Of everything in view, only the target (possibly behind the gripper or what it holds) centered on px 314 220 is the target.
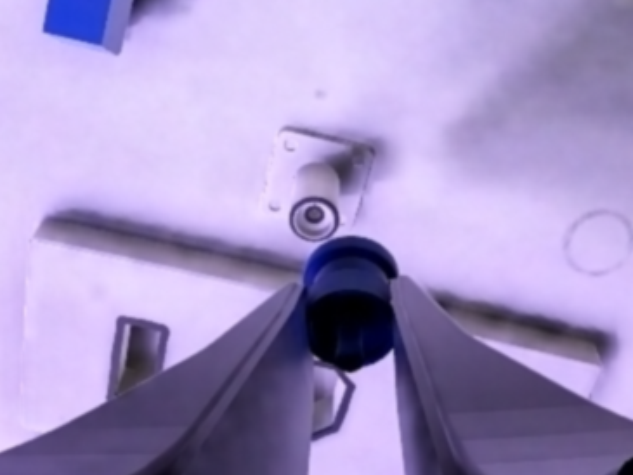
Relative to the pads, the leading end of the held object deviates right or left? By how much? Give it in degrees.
1 degree left
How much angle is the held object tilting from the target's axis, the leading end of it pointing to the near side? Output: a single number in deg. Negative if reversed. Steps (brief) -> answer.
If it were straight, the held object would be seen about 31° from end-on
It's seen about 32° from end-on
Its tail end leans 32 - 31 = 1° to the far side, so its leading end points to the near side
So: 1
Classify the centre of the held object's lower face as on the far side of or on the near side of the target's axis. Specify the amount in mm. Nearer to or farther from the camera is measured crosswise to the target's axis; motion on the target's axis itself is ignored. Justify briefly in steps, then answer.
Leading end at x=351, y=275, target at x=314, y=220
Gap along the axis ≈ 14.3 mm
Pushed straight on, it lands at x=350, y=232
Its miss has a component of 10.7 px to the far side
Scale that way ≈ 5.31 px/mm
Offset = 10.7 / 5.31 = 2.0 mm
So: 2.0 mm to the far side
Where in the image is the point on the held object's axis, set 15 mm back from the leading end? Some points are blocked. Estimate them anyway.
x=352, y=333
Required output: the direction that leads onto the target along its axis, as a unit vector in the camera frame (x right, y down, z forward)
[0.05, -0.58, 0.81]
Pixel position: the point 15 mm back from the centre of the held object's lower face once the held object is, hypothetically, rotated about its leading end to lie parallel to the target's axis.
x=352, y=331
